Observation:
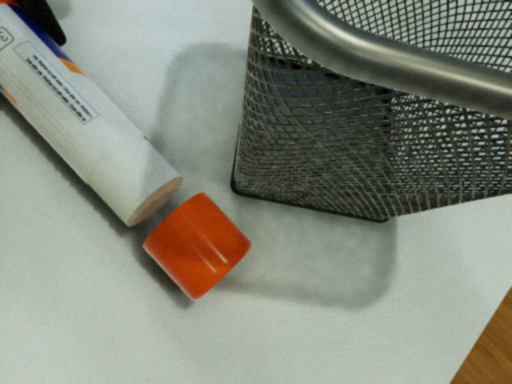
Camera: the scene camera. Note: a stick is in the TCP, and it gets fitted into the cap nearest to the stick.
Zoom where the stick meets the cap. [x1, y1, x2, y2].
[0, 0, 300, 300]
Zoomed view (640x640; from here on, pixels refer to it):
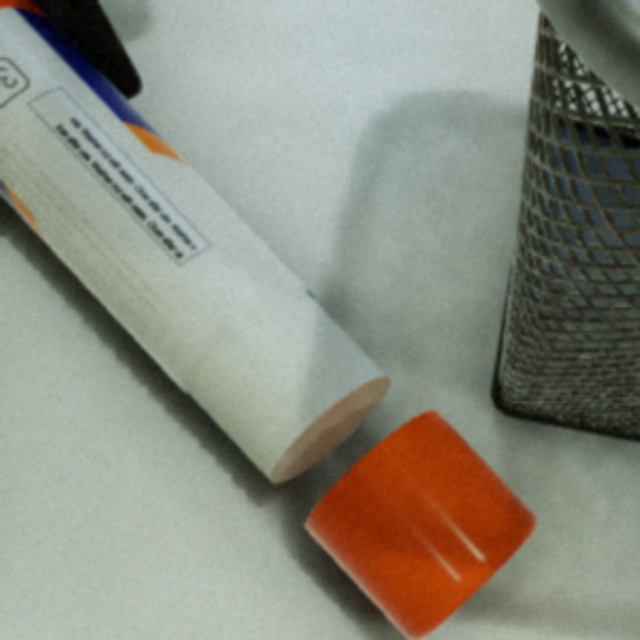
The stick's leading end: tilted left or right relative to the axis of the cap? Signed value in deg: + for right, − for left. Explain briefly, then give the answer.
Leading end at [332, 430]
50 mm back along its center line: [129, 214]
If it were straight, that would be at [131, 214]
The difference has a component of 1.2 px left
At about 6.16 px/mm, that's 1.2 / 6.16 = 0.2 mm
Its rear end leans asin(0.2 / 50) = 0° that way
Final answer: 0
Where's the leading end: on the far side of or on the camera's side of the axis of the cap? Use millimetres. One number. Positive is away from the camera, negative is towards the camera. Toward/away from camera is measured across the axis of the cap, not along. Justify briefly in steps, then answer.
Leading end at [332, 430], cap at [372, 468]
Gap along the axis ≈ 9.3 mm
Pushed straight in, it lands at [371, 471]
Its miss has a component of 1.7 px away from the camera
Scale that way ≈ 1.03 px/mm
Offset = 1.7 / 1.03 = 1.7 mm
Final answer: 1.7
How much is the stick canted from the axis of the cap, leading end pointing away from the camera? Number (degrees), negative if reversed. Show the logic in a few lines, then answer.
Leading end at [332, 430]
50 mm back along its center line: [129, 214]
If it were straight, that would be at [131, 214]
The difference has a component of 1.3 px towards the camera
At about 3.52 px/mm, that's 1.3 / 3.52 = 0.4 mm
Its rear end leans asin(0.4 / 50) = 0° that way
Final answer: 0
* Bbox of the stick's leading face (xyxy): [270, 376, 390, 483]
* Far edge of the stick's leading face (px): [343, 441]
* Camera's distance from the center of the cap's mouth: 13.4 cm
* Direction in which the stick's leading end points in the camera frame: [0.69, 0.72, -0.07]
